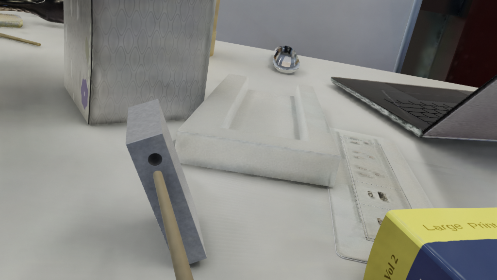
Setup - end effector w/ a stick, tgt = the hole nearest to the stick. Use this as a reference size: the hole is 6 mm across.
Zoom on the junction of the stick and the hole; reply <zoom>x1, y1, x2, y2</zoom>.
<zoom>110, 130, 210, 230</zoom>
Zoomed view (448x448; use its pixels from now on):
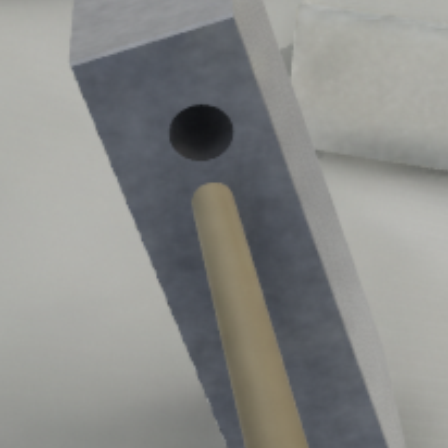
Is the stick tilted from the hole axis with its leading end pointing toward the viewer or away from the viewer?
toward
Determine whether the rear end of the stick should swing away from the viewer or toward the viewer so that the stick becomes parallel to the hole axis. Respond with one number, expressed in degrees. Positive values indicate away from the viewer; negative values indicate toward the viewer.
-5
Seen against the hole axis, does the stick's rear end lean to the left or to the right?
right
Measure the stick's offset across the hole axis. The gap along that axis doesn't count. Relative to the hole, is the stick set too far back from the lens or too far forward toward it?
Too far back from the lens, 1.6 mm.
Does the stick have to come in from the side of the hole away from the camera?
Yes
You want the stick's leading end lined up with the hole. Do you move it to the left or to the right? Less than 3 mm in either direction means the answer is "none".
none
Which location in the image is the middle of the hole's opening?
(201,133)
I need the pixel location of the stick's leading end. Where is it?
(211,198)
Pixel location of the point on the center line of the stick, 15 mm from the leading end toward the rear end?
(237,294)
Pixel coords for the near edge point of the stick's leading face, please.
(210,181)
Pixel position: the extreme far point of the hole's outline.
(203,160)
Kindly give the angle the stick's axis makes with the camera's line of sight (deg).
34 degrees
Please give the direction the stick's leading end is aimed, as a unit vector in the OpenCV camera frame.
[-0.33, -0.47, 0.82]
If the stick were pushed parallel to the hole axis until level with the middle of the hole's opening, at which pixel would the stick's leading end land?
(207,147)
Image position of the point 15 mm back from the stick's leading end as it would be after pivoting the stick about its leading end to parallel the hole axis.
(218,284)
